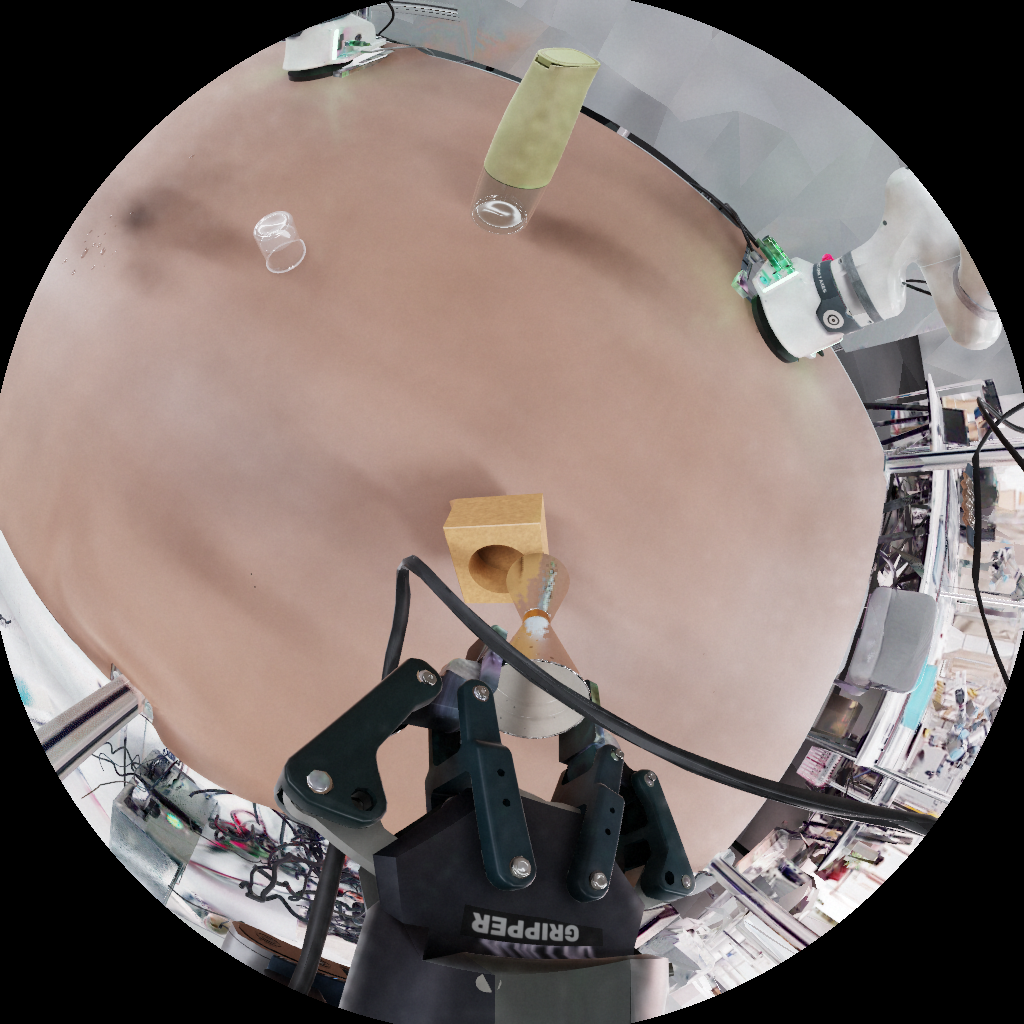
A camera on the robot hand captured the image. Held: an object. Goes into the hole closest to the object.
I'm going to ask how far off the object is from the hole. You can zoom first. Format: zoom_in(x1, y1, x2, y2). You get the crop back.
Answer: zoom_in(270, 480, 650, 860)
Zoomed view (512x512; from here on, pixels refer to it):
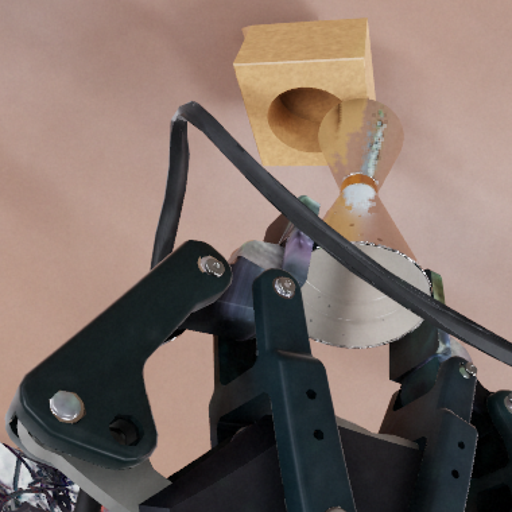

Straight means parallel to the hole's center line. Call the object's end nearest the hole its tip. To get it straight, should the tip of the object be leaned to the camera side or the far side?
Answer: Lean it 17° to the camera side.
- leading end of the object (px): (361, 137)
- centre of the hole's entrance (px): (309, 121)
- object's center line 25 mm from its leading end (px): (360, 161)
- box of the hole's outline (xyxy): [267, 87, 352, 152]
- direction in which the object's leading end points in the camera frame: [0.08, -0.26, 0.96]
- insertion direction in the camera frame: [0.11, -0.52, 0.85]
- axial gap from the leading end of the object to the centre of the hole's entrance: 0.0071 m
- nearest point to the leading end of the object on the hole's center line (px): (307, 130)
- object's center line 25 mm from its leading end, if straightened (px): (358, 173)
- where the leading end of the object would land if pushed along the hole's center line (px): (361, 128)
